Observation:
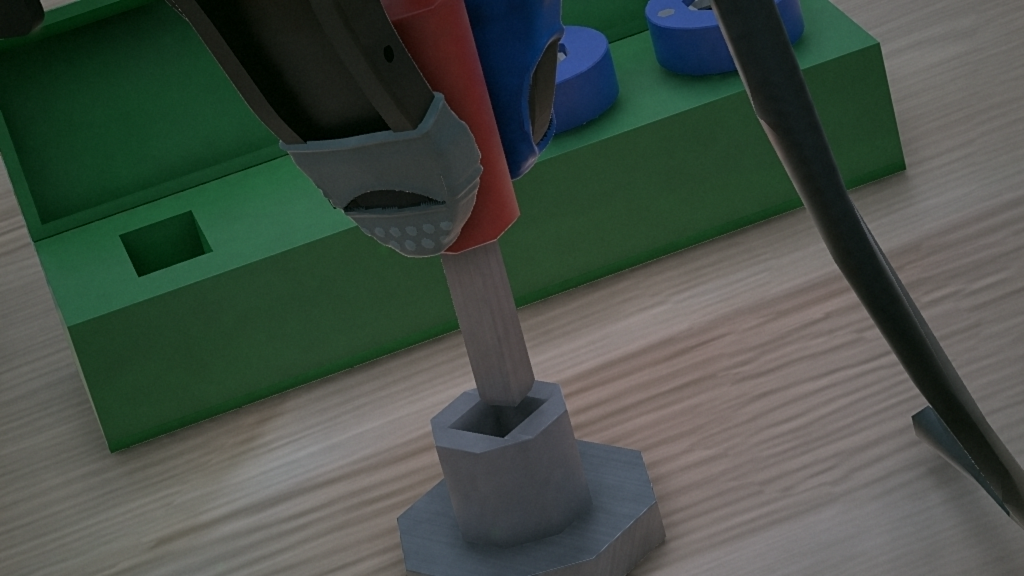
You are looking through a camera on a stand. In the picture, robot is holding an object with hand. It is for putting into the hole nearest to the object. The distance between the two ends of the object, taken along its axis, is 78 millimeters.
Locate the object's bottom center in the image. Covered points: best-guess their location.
(510, 397)
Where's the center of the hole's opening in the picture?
(497, 413)
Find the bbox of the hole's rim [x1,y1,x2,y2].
[451, 392, 544, 436]
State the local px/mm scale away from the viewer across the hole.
2.7
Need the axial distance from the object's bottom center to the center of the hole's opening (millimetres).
2.0 mm
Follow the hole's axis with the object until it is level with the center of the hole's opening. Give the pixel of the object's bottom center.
(512, 407)
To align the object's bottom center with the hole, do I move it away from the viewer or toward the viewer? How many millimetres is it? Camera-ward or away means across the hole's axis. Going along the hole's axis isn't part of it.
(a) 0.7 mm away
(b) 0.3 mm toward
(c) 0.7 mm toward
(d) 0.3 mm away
c
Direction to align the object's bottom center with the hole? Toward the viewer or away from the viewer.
Toward
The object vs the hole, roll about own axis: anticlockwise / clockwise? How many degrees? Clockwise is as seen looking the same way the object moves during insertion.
Anticlockwise, 8.9°
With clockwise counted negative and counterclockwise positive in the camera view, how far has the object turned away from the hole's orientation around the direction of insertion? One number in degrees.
+8.9°
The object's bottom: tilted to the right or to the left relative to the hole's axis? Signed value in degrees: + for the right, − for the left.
-0.3
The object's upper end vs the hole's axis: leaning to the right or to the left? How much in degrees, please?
Right, 0.3°
